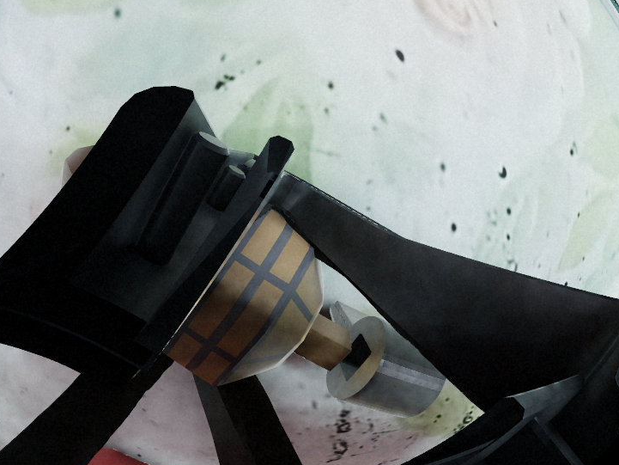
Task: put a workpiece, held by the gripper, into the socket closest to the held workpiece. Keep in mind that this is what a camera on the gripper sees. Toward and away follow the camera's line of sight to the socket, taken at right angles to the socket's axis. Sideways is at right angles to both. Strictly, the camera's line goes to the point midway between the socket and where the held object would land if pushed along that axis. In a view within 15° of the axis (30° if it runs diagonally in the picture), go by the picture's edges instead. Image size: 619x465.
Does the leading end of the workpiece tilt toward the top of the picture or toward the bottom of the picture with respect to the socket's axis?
Down
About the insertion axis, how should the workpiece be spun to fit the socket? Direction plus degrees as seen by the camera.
CCW 8.6°
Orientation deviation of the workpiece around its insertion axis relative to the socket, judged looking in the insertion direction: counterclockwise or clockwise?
clockwise
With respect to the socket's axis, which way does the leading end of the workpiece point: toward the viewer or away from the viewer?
Toward
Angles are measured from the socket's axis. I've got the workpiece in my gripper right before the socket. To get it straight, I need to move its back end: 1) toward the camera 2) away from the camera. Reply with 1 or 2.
1
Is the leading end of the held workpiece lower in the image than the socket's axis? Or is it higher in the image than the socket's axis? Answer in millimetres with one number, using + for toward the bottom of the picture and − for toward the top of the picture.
0.0
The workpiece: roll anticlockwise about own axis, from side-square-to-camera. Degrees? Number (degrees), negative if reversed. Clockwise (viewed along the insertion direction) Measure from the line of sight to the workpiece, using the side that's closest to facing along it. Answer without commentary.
-31.7
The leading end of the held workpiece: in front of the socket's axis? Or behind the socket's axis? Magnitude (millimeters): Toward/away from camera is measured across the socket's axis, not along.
Behind, 2.3 mm
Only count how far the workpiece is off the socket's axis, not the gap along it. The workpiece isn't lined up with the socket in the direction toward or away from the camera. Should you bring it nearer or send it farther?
Nearer
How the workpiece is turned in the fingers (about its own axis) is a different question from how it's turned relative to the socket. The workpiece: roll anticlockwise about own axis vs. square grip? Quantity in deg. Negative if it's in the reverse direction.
0.9
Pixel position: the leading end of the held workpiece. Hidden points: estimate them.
(341, 351)
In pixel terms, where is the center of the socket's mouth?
(354, 356)
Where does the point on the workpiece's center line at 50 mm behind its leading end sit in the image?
(137, 217)
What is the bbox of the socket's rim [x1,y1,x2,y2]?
[338, 332, 371, 382]
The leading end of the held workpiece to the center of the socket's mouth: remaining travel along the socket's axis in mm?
2.0 mm
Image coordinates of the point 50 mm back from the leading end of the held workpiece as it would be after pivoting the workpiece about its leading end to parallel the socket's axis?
(119, 228)
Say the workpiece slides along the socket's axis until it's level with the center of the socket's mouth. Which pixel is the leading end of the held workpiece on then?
(348, 354)
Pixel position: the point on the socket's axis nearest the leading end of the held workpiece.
(346, 353)
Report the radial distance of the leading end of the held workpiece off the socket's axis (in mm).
2.3 mm
